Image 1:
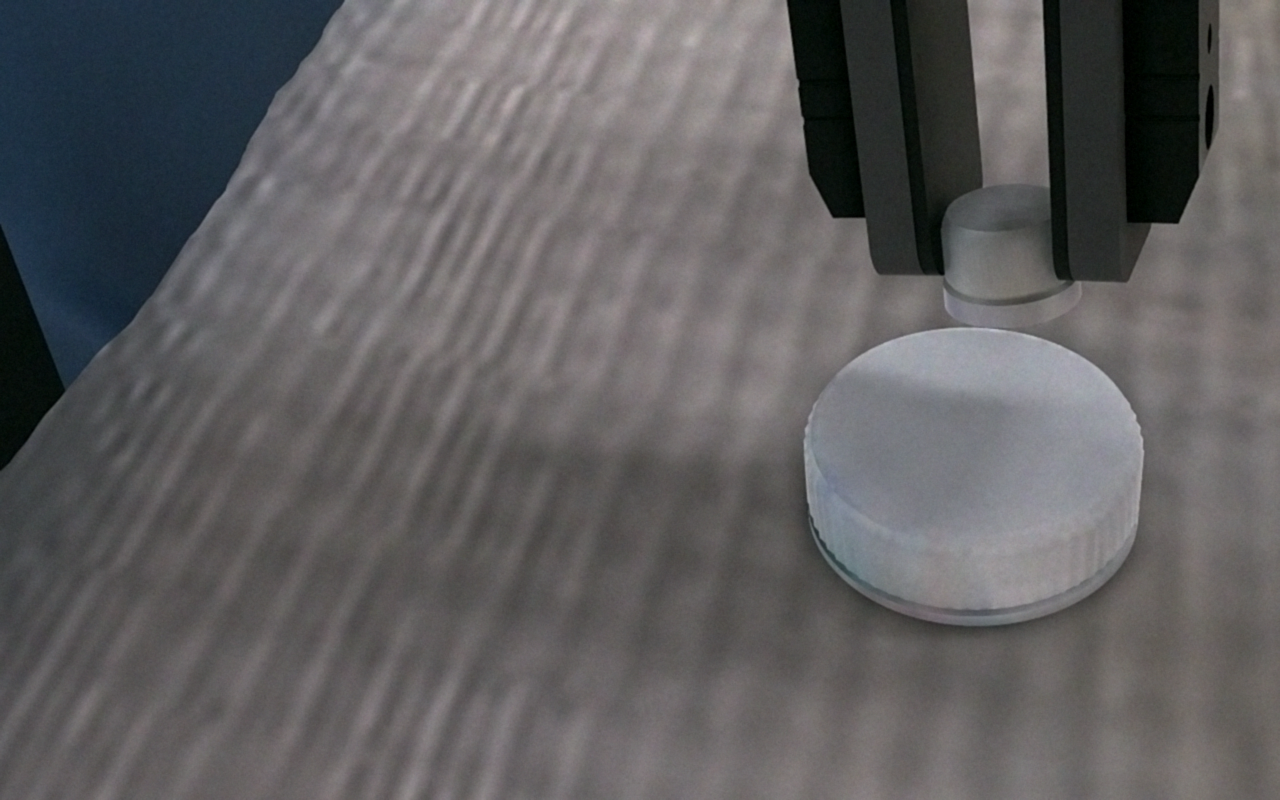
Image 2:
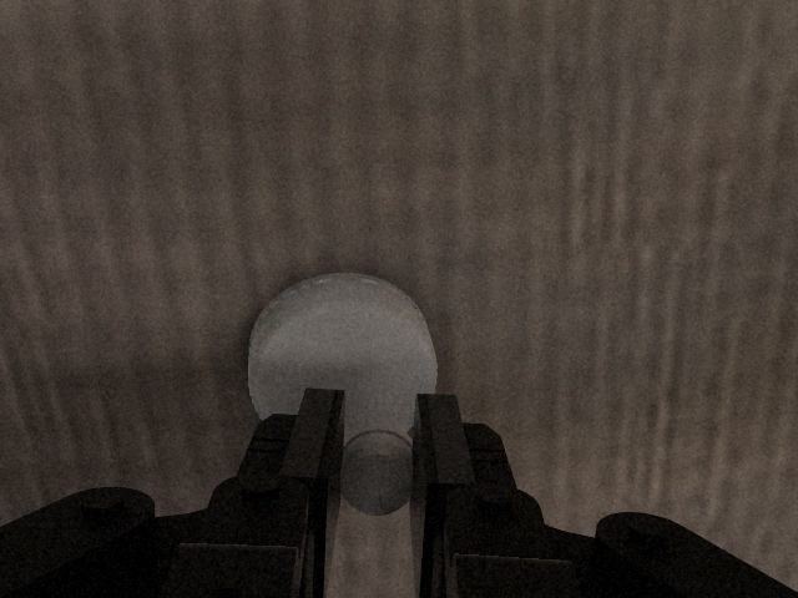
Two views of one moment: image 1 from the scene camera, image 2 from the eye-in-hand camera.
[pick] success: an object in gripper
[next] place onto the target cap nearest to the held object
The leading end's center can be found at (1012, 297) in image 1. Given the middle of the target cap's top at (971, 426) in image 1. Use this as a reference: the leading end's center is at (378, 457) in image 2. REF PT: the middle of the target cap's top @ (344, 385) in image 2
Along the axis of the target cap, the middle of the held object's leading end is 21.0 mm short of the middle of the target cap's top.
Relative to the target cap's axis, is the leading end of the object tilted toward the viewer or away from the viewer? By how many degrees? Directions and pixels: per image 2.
12.0 degrees away
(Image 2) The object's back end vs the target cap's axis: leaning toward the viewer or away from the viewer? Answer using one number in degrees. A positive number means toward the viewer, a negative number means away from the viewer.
12.0
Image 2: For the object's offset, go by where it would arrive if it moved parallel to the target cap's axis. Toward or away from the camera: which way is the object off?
Away from the camera
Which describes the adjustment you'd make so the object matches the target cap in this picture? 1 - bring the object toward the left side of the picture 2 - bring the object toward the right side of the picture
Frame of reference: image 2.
1
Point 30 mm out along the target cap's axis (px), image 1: (977, 212)
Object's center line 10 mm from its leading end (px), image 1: (1004, 210)
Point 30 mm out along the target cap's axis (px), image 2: (359, 482)
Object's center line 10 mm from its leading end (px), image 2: (376, 484)
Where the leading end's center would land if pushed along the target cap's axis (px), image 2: (366, 392)
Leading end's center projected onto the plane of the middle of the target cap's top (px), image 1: (1006, 443)
